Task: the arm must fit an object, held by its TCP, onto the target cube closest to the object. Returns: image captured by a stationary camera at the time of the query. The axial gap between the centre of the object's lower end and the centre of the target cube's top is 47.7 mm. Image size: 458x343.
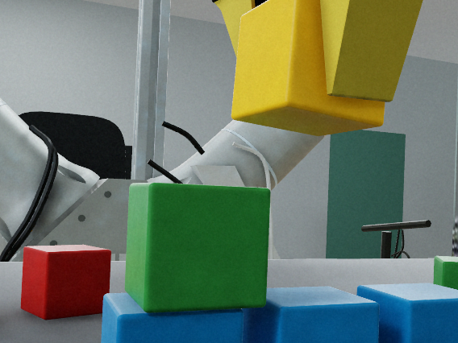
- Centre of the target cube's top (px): (308, 295)
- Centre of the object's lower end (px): (304, 123)
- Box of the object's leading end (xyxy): [229, 105, 385, 137]
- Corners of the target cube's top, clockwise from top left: (240, 288), (330, 285), (382, 302), (280, 307)
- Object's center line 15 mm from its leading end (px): (309, 68)
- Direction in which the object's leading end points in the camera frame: [-0.09, 0.99, -0.08]
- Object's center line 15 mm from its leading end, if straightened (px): (307, 67)
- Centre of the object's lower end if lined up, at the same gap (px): (314, 129)
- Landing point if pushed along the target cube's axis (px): (297, 302)

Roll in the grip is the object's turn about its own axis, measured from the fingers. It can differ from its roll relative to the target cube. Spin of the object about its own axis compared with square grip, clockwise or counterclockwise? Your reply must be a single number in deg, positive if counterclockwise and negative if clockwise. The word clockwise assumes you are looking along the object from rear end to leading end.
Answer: -7

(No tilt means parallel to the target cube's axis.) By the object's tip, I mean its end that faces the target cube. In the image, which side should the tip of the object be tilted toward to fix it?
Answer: Right

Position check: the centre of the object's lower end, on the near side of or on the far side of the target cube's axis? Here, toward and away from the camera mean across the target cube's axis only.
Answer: Near side

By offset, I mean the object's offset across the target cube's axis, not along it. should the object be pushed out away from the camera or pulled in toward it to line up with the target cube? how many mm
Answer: pushed out away from the camera, 12.9 mm

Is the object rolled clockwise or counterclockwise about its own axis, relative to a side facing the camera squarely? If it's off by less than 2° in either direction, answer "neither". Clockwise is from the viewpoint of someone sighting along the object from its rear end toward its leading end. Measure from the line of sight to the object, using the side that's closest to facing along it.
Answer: Counterclockwise

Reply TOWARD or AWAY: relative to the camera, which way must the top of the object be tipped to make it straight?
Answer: TOWARD

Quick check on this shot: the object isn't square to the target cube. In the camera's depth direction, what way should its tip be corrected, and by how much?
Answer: Away from the camera, 3°

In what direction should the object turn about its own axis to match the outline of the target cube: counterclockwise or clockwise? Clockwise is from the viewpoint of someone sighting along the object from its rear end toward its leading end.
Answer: Clockwise
